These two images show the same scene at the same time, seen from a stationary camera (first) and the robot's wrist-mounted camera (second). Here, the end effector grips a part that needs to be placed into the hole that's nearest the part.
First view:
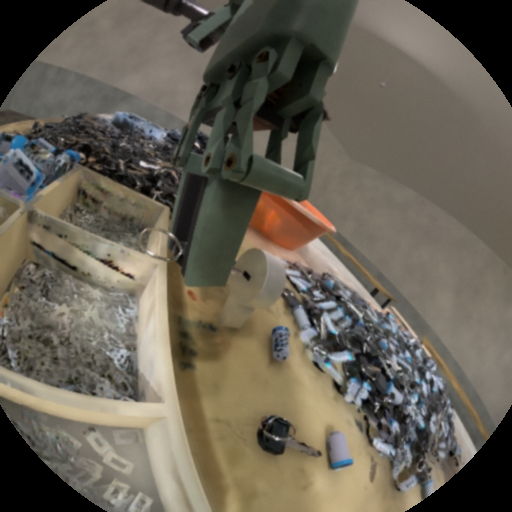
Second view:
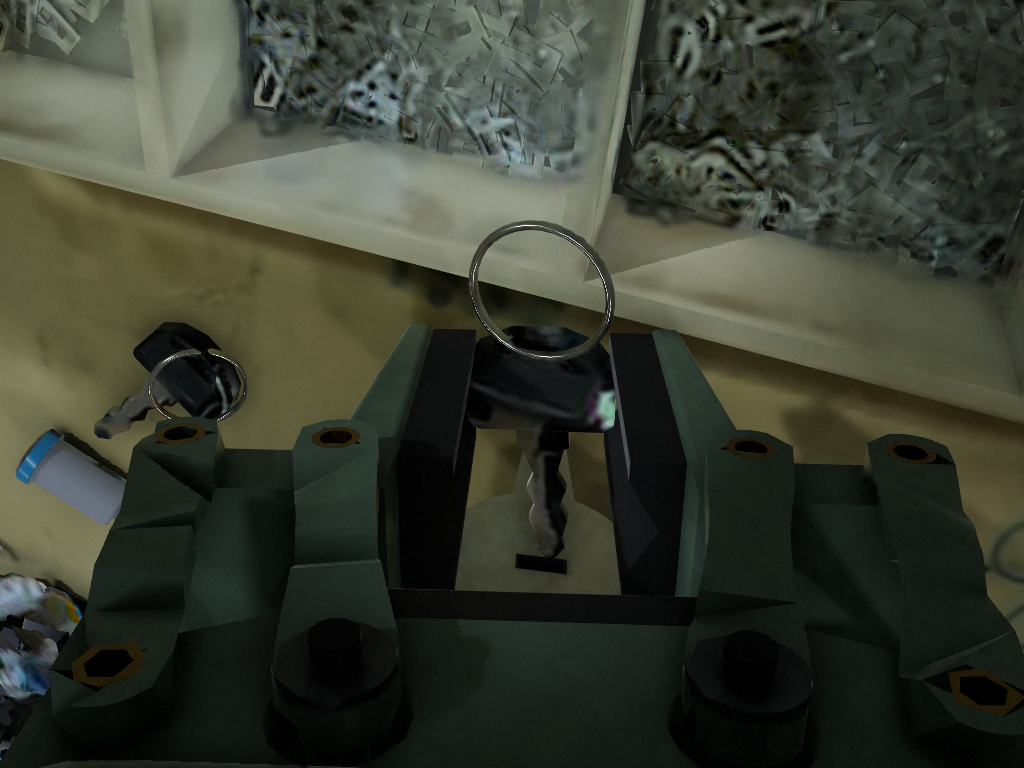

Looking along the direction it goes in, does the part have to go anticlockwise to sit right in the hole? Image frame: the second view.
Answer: Yes

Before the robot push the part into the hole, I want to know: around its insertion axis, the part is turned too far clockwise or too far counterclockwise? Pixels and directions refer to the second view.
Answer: Too far clockwise

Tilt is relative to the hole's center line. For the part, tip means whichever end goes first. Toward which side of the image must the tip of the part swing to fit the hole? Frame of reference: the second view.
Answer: Left

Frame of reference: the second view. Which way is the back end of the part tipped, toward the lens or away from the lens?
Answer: Toward the lens

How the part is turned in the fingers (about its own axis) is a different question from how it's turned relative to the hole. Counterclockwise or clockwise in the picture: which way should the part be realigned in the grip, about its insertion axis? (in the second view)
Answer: counterclockwise

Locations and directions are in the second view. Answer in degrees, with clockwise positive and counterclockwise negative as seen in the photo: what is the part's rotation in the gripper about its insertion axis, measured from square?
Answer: +6°

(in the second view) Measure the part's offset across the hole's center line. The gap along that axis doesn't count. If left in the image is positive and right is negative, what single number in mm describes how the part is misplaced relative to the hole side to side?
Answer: -1.5 mm

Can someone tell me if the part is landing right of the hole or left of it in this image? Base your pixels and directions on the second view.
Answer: It's landing right of it.

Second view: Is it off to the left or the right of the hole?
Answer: right
